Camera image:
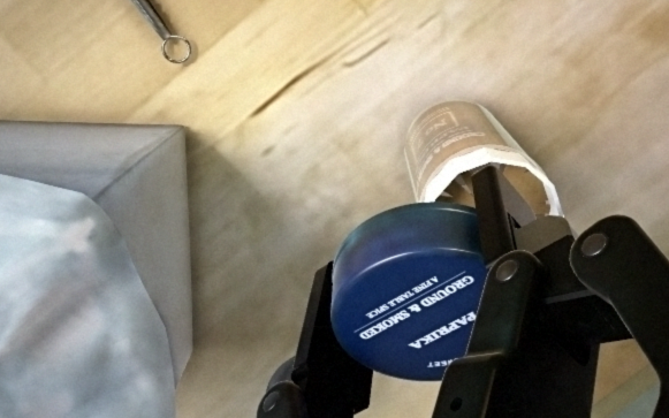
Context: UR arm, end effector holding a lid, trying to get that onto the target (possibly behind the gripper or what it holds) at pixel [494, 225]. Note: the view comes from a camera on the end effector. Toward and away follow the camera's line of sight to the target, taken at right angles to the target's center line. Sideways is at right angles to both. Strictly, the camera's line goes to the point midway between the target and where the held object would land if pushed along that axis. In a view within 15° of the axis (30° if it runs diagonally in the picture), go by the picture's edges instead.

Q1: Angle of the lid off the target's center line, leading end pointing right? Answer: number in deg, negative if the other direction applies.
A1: 11
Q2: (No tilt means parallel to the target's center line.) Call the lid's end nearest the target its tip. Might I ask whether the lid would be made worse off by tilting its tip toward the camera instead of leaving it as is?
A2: Yes
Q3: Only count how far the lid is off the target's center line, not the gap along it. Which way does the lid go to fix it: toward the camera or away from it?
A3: Away from the camera, 10.2 mm.
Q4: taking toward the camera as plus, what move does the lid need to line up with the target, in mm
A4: -10.2 mm
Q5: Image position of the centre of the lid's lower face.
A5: (430, 274)
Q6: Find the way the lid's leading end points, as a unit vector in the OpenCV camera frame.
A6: [-0.03, -0.60, 0.80]
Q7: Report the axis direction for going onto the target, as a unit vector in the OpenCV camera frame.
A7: [-0.08, -0.24, 0.97]
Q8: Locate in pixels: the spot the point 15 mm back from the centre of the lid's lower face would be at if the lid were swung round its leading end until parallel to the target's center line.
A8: (436, 299)
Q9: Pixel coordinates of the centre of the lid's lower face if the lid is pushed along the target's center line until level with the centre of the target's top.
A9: (418, 223)
